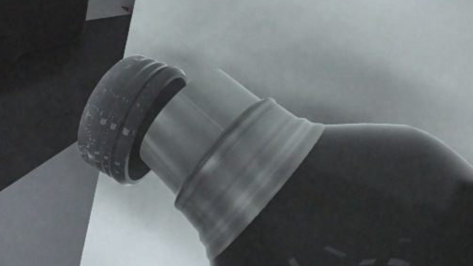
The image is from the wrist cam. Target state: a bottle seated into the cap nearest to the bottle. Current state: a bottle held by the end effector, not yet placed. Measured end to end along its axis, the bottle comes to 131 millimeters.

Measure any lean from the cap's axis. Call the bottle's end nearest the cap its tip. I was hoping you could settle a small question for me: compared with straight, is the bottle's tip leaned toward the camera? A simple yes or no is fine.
No

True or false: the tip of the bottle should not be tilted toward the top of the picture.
True

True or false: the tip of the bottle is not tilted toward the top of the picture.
False

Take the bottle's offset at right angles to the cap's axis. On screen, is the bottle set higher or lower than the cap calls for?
higher

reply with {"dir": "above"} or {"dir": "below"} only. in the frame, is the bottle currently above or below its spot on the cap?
{"dir": "above"}

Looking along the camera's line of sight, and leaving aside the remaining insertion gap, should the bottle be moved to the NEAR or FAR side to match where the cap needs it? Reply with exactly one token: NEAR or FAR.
FAR

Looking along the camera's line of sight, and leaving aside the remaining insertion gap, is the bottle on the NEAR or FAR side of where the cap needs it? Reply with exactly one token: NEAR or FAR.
NEAR

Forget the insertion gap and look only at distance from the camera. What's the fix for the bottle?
Move it away from the camera.
